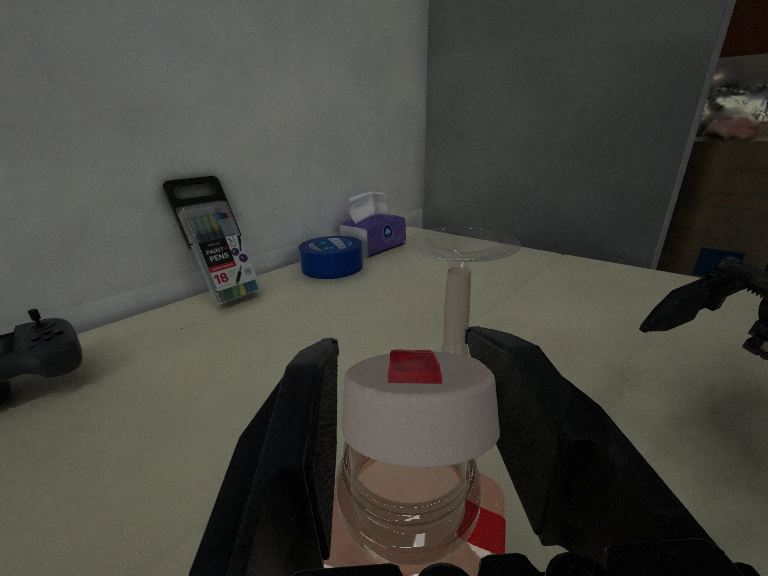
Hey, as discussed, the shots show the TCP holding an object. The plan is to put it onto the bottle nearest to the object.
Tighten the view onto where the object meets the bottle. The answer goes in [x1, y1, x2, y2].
[280, 286, 570, 576]
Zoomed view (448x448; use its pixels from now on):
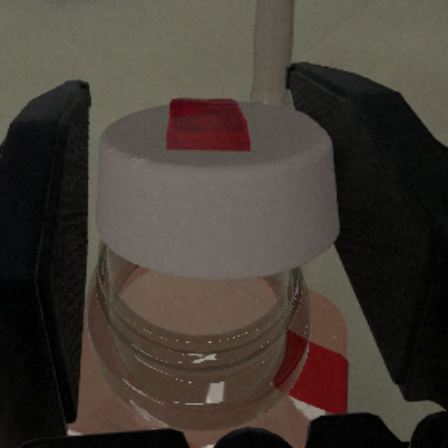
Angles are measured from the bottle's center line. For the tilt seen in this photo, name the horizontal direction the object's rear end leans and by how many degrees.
Left, 2°
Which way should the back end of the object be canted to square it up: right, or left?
It should be canted right.
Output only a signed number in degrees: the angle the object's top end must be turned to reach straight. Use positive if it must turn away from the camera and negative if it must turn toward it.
-20
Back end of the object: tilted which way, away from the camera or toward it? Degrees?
Away from the camera, 20°
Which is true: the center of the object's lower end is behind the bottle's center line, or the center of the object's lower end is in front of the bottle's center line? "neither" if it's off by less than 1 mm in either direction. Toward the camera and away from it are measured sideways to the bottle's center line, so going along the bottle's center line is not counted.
neither
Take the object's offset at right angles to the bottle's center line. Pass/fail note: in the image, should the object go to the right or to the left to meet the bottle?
To the left
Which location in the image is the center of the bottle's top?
(197, 246)
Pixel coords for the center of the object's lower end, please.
(216, 212)
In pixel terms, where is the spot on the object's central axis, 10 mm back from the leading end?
(214, 154)
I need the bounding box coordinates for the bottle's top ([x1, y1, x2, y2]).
[96, 176, 300, 341]
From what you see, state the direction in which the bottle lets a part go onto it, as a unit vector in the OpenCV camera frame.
[0.03, 0.91, 0.40]
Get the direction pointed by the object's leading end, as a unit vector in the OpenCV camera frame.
[0.04, 1.00, 0.07]
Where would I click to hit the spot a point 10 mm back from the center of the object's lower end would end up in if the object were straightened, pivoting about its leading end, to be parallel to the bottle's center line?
(216, 165)
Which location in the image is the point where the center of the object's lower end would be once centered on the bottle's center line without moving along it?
(197, 209)
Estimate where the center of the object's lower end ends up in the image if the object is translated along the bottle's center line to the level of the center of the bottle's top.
(215, 249)
